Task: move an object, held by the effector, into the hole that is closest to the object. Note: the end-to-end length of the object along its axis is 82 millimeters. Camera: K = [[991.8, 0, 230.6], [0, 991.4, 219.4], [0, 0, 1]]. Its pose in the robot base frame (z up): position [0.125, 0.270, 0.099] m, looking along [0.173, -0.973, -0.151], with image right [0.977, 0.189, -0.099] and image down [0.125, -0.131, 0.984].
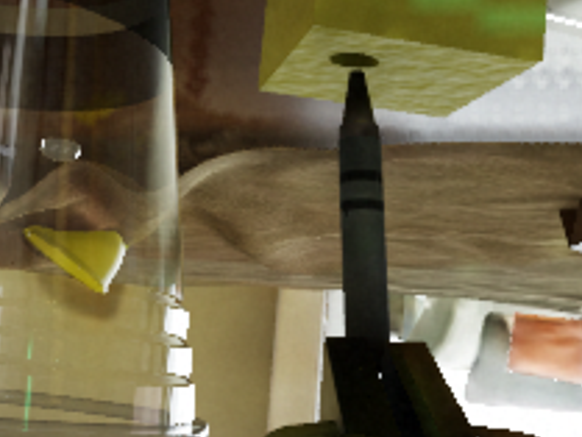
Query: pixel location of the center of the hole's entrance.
(354, 60)
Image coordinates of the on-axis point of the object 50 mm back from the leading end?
(366, 325)
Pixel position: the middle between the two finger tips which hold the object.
(370, 394)
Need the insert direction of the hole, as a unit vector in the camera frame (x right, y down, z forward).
[0.10, -0.98, 0.15]
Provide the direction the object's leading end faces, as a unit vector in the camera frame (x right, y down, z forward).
[0.00, -0.95, 0.30]
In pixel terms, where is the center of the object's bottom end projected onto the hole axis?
(353, 72)
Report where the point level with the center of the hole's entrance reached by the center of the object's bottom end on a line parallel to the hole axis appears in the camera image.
(357, 58)
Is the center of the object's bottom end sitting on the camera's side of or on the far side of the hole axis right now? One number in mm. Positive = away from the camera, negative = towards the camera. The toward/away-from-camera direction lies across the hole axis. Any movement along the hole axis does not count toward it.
-1.7
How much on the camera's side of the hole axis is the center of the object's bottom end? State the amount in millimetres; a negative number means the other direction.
+1.7
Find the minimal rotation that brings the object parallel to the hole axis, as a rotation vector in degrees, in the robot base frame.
[10, -4, 0]
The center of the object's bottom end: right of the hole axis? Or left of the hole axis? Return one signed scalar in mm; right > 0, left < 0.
+0.6
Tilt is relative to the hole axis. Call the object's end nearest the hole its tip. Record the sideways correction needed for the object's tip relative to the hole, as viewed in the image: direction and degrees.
Right, 6.3°
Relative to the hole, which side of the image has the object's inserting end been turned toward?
Left
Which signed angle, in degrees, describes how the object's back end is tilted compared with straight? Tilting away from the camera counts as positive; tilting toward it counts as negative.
-8.4°
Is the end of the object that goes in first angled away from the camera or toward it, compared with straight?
away
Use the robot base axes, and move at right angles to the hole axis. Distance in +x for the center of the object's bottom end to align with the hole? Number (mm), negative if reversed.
-0.1
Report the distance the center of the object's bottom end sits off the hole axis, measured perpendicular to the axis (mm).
1.8 mm
